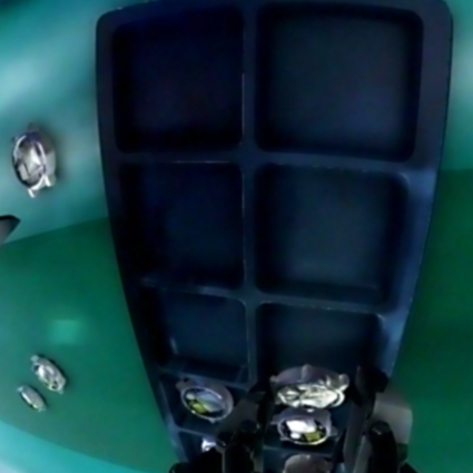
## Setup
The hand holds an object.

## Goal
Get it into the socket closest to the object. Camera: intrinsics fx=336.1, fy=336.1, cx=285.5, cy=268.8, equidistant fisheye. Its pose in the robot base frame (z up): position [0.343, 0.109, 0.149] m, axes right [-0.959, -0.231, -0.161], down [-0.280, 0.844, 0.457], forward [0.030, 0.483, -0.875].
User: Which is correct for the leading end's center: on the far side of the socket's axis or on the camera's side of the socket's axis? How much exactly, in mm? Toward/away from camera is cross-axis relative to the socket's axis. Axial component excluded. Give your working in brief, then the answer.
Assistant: Leading end at (310, 381), socket at (315, 356)
Gap along the axis ≈ 8.6 mm
Pushed straight in, it lands at (312, 370)
Its miss has a component of 14.3 px away from the camera
Scale that way ≈ 1.33 px/mm
Offset = 14.3 / 1.33 = 10.8 mm
=> far side, 10.8 mm
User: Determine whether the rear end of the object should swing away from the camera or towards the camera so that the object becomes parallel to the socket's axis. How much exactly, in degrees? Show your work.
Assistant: If it were straight, the object would be seen about 47° from end-on
It's seen about 64° from end-on
Its rear end leans 64 - 47 = 17° away from the camera, so its leading end points towards the camera
=> towards, 17 deg
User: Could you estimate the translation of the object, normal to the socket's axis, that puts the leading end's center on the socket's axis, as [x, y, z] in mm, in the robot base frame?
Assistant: [1.4, -10.7, 0.0]
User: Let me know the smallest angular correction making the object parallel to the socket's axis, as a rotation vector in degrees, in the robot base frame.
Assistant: [16, 7, 0]
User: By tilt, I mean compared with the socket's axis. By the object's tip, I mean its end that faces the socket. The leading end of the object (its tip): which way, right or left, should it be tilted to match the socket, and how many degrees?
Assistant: Right, 4°
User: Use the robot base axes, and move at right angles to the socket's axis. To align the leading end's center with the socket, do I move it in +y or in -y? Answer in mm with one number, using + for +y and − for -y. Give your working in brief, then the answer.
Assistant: Move right ≈ 0.6 mm, along [-0.98, -0.18, 0.00]
Move away from the camera ≈ -10.8 mm, along [-0.18, 0.98, 0.00]
y: 0.6 × -0.18 + -10.8 × 0.98 = -10.7 mm
=> -10.7
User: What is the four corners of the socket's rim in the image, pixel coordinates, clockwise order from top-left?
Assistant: (255, 301), (384, 314), (363, 399), (258, 386)
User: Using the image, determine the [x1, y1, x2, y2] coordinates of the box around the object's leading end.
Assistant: [276, 364, 344, 394]
